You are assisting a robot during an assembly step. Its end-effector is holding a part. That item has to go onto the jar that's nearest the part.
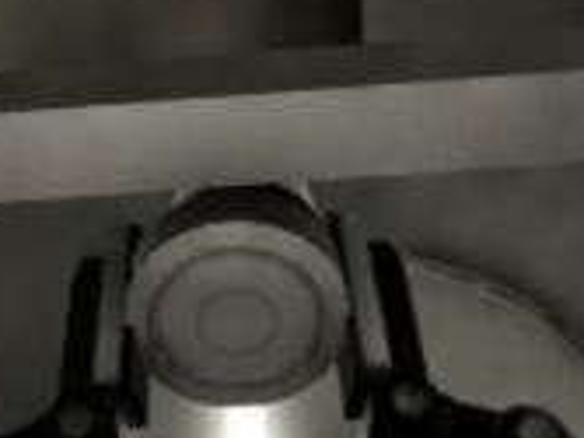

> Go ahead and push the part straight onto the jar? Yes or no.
No. Swing the part's tail end 12° to the near side, pivoting on its leading end. Shift the part 2.1 mm right and 5.7 mm to the far side. Then slide it straight on.
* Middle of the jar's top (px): [245, 263]
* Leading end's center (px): [236, 284]
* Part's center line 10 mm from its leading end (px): [236, 314]
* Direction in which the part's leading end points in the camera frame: [0.00, -0.51, 0.86]
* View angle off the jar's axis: 19°
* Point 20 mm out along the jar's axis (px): [246, 295]
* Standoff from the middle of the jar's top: 27.8 mm
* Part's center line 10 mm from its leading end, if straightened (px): [236, 304]
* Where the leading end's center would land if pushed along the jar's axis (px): [235, 240]
